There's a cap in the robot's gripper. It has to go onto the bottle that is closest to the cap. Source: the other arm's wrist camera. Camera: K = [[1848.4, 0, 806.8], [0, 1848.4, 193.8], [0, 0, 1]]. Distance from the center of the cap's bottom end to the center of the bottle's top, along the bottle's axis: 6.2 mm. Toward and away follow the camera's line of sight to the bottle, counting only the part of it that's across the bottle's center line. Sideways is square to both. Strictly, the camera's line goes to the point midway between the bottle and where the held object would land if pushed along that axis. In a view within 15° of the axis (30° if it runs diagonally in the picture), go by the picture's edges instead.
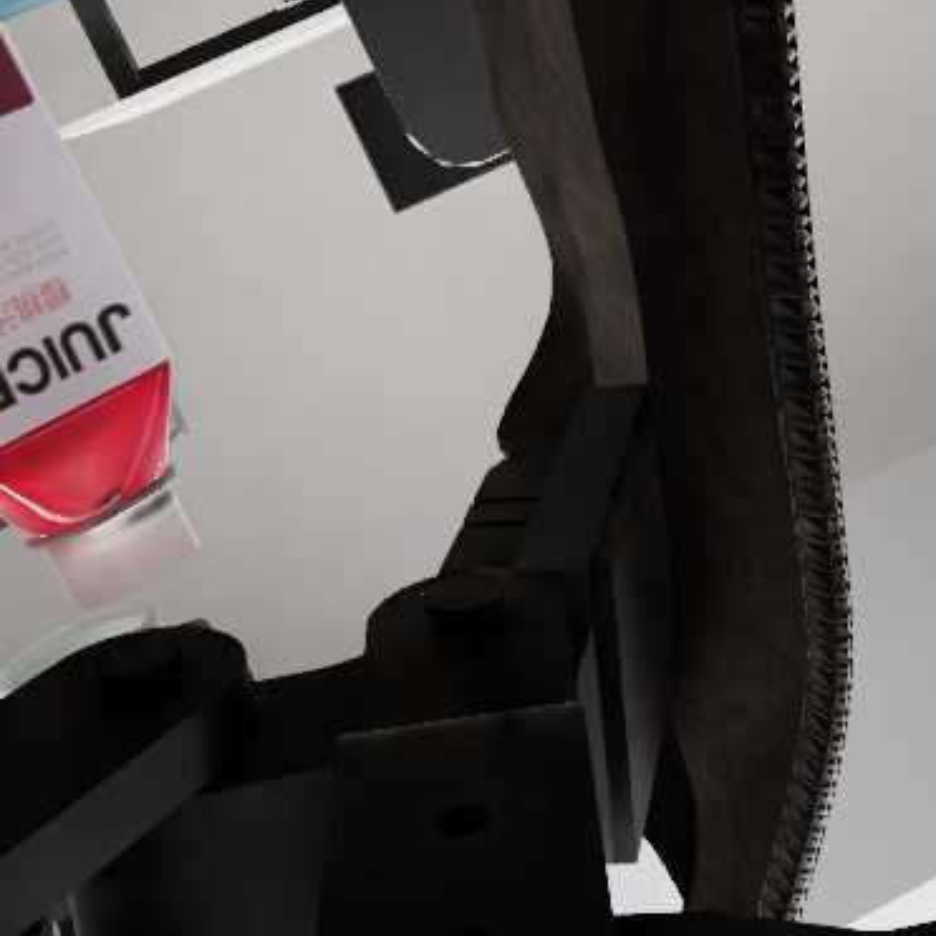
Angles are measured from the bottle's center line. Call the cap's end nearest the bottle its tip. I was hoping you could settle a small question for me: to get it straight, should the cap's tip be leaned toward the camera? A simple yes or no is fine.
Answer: No
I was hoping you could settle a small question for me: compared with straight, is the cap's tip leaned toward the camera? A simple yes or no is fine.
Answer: Yes
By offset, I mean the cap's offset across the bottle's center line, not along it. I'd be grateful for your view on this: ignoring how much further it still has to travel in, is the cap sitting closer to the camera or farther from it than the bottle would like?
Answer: closer
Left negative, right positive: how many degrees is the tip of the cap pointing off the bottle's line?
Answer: 4°
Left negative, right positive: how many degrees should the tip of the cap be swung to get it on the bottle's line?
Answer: -4°
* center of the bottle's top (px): (137, 575)
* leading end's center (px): (76, 645)
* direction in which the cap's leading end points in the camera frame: [-0.31, -0.93, -0.21]
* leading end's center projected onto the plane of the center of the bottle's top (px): (65, 623)
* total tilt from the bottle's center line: 6°
